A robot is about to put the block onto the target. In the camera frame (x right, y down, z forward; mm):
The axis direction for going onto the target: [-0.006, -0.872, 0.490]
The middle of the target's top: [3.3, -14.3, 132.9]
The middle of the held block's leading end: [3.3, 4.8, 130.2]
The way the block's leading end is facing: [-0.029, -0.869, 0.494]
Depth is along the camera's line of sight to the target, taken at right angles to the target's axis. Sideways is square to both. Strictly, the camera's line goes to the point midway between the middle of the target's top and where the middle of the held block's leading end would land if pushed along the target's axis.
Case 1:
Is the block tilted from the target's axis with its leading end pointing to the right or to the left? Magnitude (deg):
left, 1°
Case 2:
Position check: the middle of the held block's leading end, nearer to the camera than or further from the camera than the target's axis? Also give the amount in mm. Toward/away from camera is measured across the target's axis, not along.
further, 7.0 mm
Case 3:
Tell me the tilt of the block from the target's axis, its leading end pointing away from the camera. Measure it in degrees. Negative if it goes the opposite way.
0
